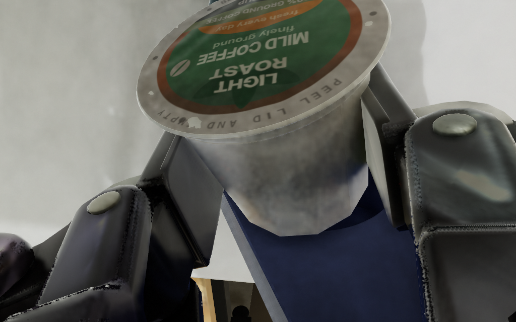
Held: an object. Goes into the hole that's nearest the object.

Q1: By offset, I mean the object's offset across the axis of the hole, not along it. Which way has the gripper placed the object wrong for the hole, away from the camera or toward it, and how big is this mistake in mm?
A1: Toward the camera, 9.8 mm.
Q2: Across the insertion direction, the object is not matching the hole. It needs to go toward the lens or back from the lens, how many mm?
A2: Back from the lens, 9.8 mm.
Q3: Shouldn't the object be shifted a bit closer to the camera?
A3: No
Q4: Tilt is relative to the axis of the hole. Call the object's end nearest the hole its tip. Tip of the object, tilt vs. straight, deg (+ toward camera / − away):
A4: -15°
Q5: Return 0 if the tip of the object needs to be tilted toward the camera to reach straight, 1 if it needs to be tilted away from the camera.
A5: 0
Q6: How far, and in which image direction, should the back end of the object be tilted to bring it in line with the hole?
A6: 4° to the right
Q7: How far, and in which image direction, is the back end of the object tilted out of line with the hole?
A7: 4° to the left
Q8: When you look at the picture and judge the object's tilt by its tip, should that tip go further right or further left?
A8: The tip should go further left.
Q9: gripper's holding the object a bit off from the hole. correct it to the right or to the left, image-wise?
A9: to the right
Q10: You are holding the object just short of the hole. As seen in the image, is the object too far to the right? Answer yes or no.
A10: No
